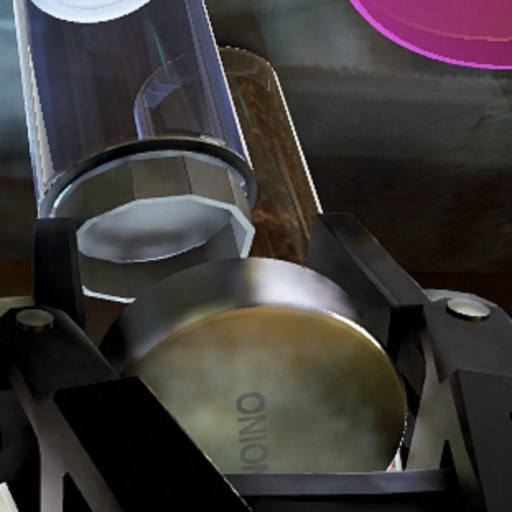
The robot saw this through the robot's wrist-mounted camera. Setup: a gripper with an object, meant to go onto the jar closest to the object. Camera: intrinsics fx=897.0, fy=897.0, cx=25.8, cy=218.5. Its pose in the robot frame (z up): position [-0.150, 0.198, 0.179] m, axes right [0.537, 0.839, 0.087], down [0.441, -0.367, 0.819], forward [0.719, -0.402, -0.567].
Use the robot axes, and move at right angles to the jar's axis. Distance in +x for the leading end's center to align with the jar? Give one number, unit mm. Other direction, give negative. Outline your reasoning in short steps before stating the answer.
Move right ≈ -7.9 mm, along [0.32, 0.95, 0.00]
Move away from the camera ≈ 16.6 mm, along [0.95, -0.32, 0.00]
x: -7.9 × 0.32 + 16.6 × 0.95 = 13.2 mm
Final answer: 13.2
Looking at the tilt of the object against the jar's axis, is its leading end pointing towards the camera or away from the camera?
Away
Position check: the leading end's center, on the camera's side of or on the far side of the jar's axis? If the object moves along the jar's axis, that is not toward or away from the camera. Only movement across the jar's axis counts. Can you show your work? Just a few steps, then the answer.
Leading end at (232,382), jar at (155,253)
Gap along the axis ≈ 35.1 mm
Pushed straight on, it lands at (188,196)
Its miss has a component of 49.0 px towards the camera
Scale that way ≈ 2.96 px/mm
Offset = 49.0 / 2.96 = 16.6 mm
Final answer: Camera's side
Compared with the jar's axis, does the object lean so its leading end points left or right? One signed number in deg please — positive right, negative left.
-4
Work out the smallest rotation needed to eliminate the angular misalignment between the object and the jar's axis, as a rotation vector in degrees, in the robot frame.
[13, 27, 0]
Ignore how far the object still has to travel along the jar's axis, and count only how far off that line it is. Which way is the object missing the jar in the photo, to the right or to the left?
It's missing it to the right.
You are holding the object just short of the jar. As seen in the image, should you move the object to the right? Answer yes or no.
No
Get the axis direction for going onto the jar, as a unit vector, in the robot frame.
[0.00, 0.00, -1.00]
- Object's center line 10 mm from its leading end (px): (248,424)
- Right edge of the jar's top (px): (254,233)
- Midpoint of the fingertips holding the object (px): (186,259)
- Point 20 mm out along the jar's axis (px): (174,348)
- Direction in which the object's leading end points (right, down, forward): [-0.02, -0.43, 0.90]
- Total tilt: 30 degrees
